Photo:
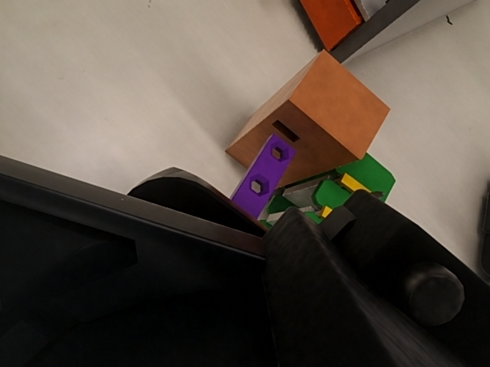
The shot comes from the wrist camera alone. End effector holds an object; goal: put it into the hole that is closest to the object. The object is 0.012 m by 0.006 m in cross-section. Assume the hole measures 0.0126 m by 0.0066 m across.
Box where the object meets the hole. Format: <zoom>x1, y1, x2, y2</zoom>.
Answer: <zoom>190, 90, 320, 220</zoom>
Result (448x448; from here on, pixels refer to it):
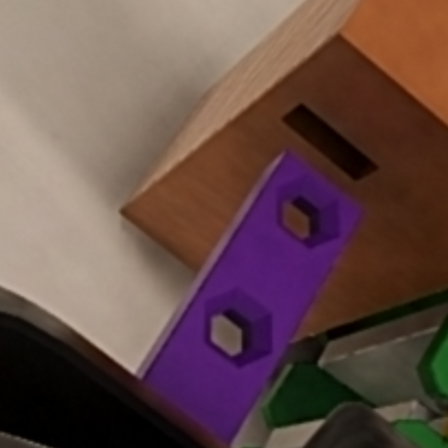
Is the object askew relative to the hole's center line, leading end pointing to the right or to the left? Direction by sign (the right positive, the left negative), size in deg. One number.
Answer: -2
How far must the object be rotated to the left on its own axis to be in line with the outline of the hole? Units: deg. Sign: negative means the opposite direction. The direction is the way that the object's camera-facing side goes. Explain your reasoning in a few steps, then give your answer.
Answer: Across its leading end, its midline runs from [276, 157] to [353, 219]
Matched to the hole, that would run from [277, 157] to [353, 219]
So it's rolled about 1° to the left
Answer: -1
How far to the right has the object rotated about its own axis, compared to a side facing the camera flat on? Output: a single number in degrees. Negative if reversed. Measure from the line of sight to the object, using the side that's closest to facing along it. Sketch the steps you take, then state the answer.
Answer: Across its leading end, its midline runs from [276, 157] to [353, 219]
Square to the camera, that would run from [272, 162] to [358, 214]
So it's rolled about 12° to the right
Answer: 12
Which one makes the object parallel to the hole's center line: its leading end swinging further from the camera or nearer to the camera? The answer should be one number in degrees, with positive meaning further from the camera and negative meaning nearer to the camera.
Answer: -10
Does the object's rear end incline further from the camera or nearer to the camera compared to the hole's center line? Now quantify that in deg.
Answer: 10 deg nearer
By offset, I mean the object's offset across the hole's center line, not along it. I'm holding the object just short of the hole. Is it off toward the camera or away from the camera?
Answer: It's off toward the camera.
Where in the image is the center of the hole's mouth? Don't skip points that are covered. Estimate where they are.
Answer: [329, 143]
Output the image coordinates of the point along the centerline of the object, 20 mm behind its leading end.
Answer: [240, 311]
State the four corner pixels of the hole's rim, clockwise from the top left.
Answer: [279, 119], [301, 102], [380, 168], [356, 181]
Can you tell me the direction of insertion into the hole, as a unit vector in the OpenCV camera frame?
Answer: [0.53, -0.78, 0.32]
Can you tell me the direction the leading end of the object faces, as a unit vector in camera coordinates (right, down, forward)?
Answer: [0.47, -0.75, 0.47]
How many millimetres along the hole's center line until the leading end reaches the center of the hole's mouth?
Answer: 7.2 mm
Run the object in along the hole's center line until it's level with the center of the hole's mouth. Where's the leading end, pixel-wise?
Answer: [345, 144]
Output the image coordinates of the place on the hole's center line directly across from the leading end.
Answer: [300, 186]
